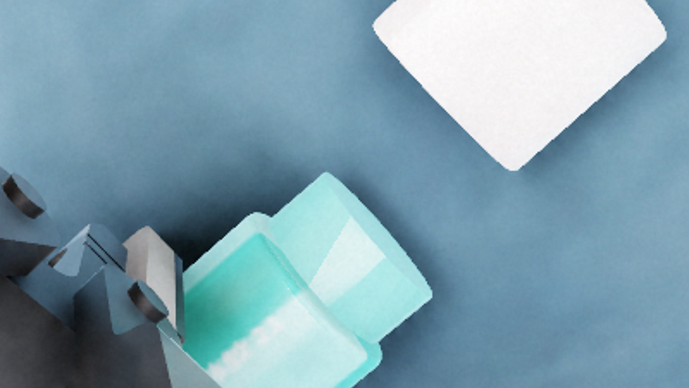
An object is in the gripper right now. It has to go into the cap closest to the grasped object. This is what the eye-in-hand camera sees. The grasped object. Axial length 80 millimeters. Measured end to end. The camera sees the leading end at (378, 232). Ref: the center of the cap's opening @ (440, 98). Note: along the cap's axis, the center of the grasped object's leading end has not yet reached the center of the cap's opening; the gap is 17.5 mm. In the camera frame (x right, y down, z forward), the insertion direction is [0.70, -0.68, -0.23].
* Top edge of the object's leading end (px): (324, 171)
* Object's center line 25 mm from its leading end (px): (236, 354)
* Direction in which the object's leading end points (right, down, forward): [0.72, -0.66, -0.21]
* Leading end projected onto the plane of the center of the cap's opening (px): (481, 141)
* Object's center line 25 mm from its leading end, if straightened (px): (240, 356)
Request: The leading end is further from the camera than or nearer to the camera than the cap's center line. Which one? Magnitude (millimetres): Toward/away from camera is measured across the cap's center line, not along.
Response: Can't tell exactly from this view: somewhere between 8.0 mm nearer and 11.0 mm further. I'd look again from closer, or from another side.
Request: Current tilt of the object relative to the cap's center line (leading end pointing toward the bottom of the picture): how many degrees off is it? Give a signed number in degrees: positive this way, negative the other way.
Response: 1
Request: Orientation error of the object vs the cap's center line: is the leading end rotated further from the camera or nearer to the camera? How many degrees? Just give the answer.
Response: Further, 1 degree
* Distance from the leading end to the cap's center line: 7.3 mm
